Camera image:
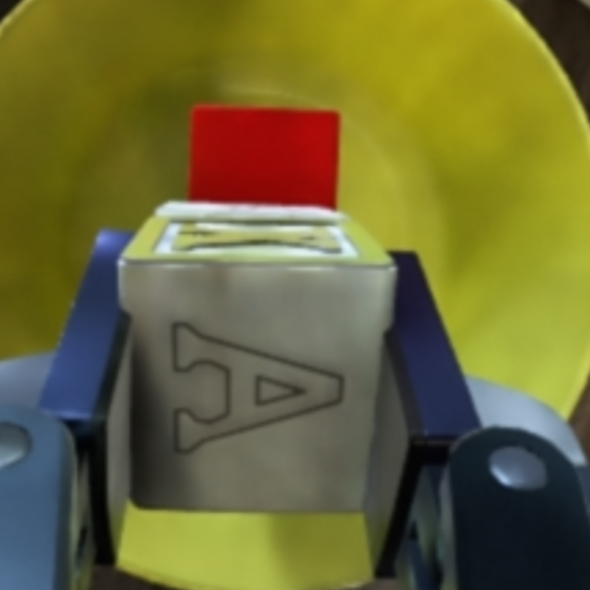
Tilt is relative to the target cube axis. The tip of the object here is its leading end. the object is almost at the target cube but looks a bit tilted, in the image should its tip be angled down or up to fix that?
its tip should be angled down.
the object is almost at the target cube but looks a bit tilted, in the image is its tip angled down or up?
its tip is angled up.
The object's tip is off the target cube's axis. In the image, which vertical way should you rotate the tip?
Down
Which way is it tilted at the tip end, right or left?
right
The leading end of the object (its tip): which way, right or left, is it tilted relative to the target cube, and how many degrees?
Right, 3°
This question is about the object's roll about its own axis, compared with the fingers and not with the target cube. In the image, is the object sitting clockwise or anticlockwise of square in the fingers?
anticlockwise
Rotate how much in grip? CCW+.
-3°
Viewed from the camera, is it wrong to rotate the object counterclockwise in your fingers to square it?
Yes
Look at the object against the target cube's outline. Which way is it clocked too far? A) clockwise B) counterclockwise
B
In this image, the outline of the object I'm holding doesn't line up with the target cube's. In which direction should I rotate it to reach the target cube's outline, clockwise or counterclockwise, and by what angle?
Clockwise, 2°.
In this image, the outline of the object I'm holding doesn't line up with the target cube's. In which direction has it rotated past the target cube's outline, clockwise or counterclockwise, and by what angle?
Counterclockwise, 2°.
